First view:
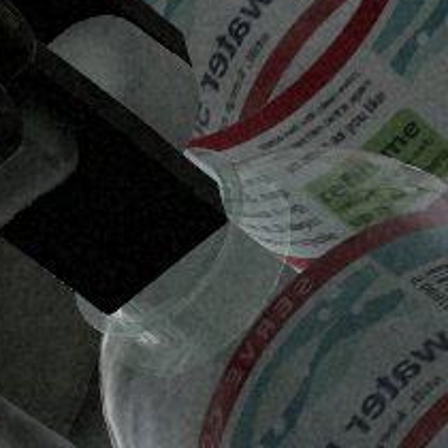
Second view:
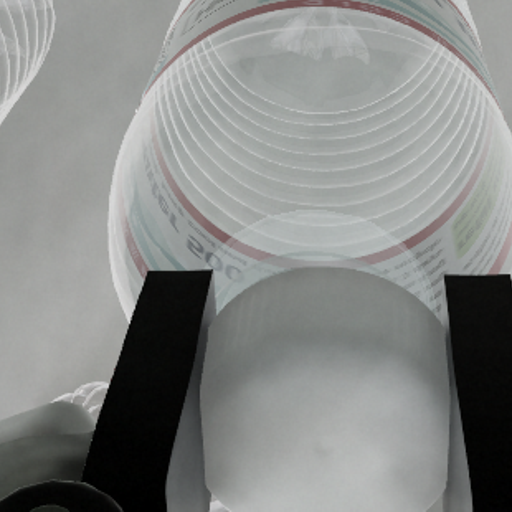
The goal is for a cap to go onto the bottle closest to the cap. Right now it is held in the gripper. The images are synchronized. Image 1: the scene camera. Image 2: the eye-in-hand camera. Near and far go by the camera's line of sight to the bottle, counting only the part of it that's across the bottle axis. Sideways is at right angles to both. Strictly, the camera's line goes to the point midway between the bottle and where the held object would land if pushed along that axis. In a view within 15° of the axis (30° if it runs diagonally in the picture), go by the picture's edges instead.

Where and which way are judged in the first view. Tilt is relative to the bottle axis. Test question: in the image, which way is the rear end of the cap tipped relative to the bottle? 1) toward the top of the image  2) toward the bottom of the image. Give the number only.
2
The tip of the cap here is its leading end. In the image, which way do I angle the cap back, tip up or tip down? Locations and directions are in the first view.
Tip down
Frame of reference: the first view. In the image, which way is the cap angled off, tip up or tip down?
Tip up
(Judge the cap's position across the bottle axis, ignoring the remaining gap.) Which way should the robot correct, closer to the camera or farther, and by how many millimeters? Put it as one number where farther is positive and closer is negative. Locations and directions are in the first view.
+5.1 mm
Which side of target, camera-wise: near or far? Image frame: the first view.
Near.
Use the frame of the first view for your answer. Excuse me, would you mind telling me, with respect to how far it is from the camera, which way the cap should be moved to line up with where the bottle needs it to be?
Farther from the camera
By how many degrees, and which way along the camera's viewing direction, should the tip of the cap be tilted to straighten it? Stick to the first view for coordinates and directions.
1.8° away from the camera
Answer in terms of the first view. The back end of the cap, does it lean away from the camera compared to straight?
Yes
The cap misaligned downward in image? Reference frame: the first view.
No
